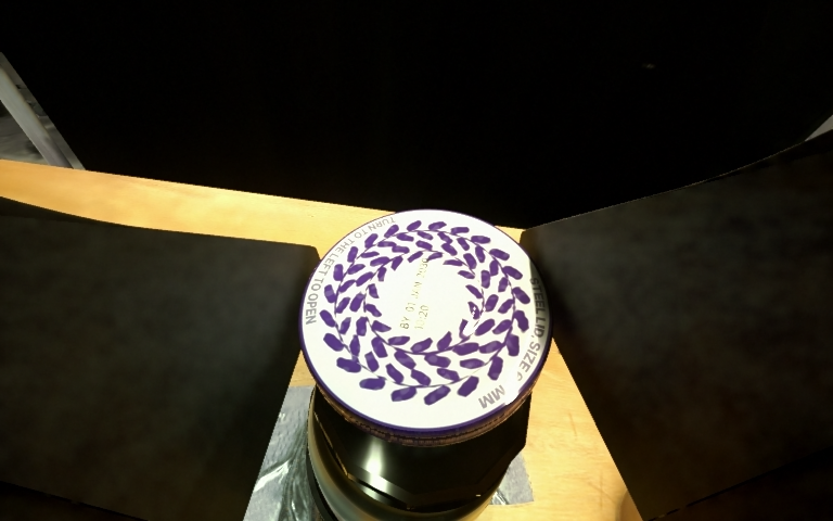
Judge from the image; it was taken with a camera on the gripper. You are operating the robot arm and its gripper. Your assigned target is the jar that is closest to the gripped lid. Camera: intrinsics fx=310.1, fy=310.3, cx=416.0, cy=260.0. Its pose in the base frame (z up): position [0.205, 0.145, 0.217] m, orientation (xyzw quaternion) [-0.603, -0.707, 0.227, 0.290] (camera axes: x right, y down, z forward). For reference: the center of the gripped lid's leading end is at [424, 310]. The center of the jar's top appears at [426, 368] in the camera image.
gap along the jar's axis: 9.4 mm
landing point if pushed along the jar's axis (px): [419, 327]
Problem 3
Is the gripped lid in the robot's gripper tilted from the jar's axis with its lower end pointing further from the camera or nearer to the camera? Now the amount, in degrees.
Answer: further, 8 degrees
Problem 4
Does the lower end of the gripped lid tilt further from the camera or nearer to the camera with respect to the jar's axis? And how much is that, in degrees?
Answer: further, 8 degrees
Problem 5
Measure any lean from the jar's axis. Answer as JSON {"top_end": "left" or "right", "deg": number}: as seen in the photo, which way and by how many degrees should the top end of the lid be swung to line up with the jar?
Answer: {"top_end": "right", "deg": 9}
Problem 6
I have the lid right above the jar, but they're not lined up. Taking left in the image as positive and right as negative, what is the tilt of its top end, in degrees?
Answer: 9°
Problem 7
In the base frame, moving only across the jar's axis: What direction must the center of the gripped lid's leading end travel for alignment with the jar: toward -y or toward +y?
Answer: +y
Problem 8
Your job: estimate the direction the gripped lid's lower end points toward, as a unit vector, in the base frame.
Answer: [-0.10, 0.18, -0.98]
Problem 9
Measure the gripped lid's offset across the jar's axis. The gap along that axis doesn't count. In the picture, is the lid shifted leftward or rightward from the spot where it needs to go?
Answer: It's shifted leftward.
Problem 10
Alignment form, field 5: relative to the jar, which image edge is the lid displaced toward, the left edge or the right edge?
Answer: Left edge
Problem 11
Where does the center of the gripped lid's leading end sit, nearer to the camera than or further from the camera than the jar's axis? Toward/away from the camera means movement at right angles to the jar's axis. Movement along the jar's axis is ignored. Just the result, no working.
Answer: further
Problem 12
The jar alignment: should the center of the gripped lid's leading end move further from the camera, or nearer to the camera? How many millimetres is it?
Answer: nearer, 11.7 mm
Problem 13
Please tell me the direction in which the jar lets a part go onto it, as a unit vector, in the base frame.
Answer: [0.00, 0.00, -1.00]
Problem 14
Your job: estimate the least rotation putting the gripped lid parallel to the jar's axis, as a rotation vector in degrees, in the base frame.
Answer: [-10, -6, 0]
